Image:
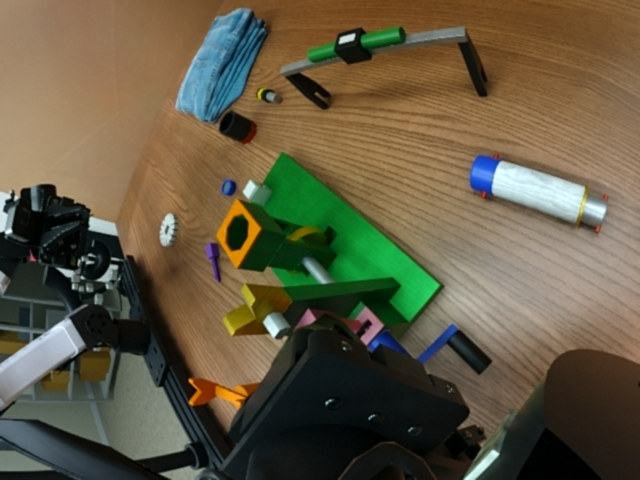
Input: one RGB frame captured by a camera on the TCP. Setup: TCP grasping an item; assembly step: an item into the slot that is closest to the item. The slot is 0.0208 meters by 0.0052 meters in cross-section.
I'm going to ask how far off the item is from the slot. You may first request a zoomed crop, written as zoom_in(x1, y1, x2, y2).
zoom_in(310, 290, 410, 390)
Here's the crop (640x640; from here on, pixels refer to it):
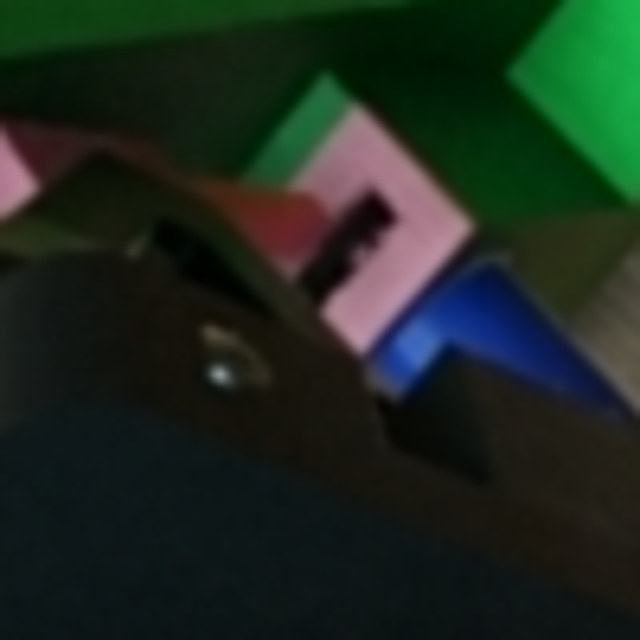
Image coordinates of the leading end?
(282, 272)
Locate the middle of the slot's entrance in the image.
(328, 265)
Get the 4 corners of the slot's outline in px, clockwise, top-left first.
(368, 183), (400, 217), (289, 345), (259, 311)
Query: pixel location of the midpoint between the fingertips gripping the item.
(84, 264)
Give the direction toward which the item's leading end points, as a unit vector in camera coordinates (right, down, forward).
[0.73, 0.26, 0.63]
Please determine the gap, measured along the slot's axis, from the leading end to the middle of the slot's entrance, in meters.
0.011
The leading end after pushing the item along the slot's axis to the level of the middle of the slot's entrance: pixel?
(332, 266)
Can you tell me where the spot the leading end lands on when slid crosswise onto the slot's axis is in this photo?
(278, 271)
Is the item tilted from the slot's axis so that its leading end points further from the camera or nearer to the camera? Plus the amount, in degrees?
9° nearer
